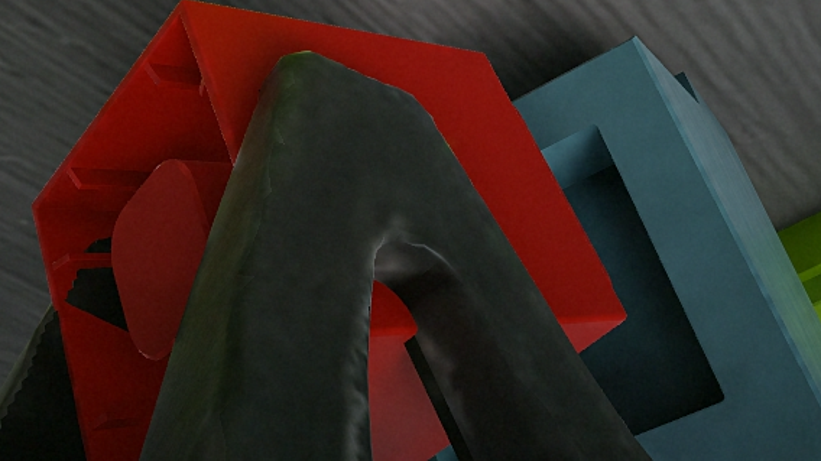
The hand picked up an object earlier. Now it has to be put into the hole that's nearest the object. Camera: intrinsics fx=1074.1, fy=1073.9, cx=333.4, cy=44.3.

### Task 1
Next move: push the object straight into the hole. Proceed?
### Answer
No. Tilt the object's tail end 12° toward the top of the picture and 16° to the near side, pivoting on its leading end. Twist it 6° clockwise, as seen from its tail end. Move the object 4.4 mm toward the bottom of the picture and 1.0 mm to the near side. Then slide it straight in.
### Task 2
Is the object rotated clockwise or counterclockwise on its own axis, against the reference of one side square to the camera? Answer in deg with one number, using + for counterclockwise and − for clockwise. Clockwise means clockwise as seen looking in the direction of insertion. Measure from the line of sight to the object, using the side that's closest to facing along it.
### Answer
31
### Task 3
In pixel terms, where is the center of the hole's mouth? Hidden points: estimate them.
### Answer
(525, 311)
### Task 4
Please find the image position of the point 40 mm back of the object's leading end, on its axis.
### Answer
(174, 258)
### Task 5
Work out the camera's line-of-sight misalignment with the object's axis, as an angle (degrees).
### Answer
41°
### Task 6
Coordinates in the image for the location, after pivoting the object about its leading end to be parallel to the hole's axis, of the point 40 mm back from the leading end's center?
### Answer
(285, 188)
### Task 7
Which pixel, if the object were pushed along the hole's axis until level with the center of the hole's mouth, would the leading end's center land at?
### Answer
(528, 273)
